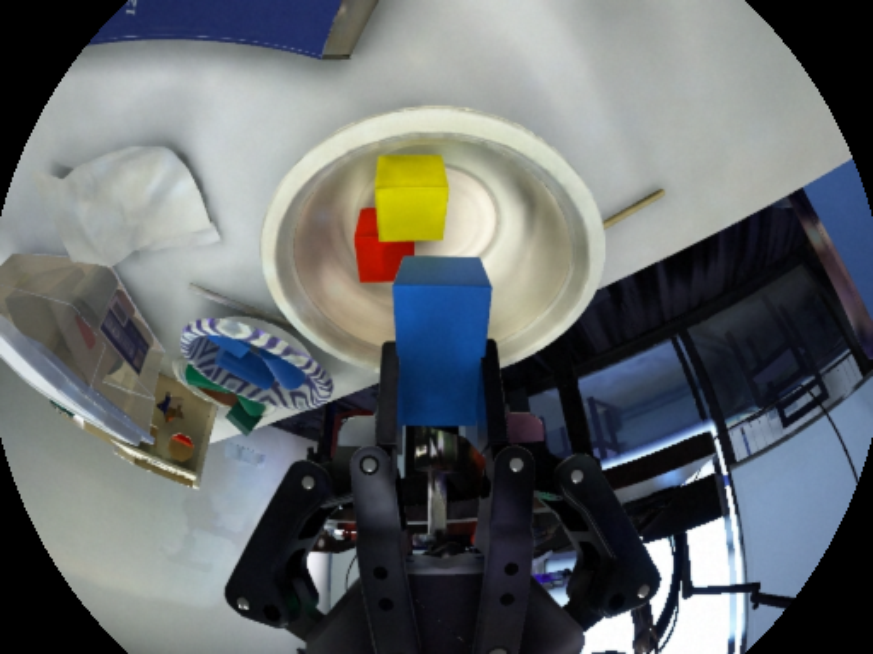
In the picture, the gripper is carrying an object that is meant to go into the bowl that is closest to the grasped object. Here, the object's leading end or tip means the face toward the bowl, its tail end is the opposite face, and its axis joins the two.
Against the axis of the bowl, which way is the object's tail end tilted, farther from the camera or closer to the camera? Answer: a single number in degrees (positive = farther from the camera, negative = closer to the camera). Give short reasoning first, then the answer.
If it were straight, the object would be seen about 51° from end-on
It's seen about 29° from end-on
Its tail end leans 51 - 29 = 22° closer to the camera, so its leading end points farther from the camera
Answer: -22
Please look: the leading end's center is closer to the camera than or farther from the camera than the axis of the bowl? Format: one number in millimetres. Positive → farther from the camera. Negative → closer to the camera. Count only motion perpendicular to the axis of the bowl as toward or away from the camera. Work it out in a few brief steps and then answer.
Leading end at (440, 324), bowl at (432, 293)
Gap along the axis ≈ 13.7 mm
Pushed straight in, it lands at (439, 300)
Its miss has a component of 7.7 px farther from the camera
Scale that way ≈ 1.56 px/mm
Offset = 7.7 / 1.56 = 4.9 mm
Answer: 4.9
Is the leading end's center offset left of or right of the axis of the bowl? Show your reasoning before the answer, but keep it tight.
Leading end at (440, 324), bowl at (432, 293)
Gap along the axis ≈ 13.7 mm
Pushed straight in, it lands at (439, 300)
Its miss has a component of 7.5 px right
Scale that way ≈ 2.26 px/mm
Offset = 7.5 / 2.26 = 3.3 mm
Answer: right
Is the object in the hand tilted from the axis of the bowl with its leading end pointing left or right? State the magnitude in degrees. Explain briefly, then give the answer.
Leading end at (440, 324)
20 mm back along its center line: (440, 351)
If it were straight, that would be at (441, 365)
The difference has a component of 1.0 px left
At about 2.68 px/mm, that's 1.0 / 2.68 = 0.4 mm
Its tail end leans asin(0.4 / 20) = 1° that way, so its leading end points right
Answer: 1° right
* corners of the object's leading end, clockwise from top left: (403, 255), (480, 256), (470, 380), (408, 379)
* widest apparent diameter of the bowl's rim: 312 px
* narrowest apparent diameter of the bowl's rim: 239 px
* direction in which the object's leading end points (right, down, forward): [0.01, -0.50, 0.87]
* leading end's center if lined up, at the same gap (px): (432, 317)
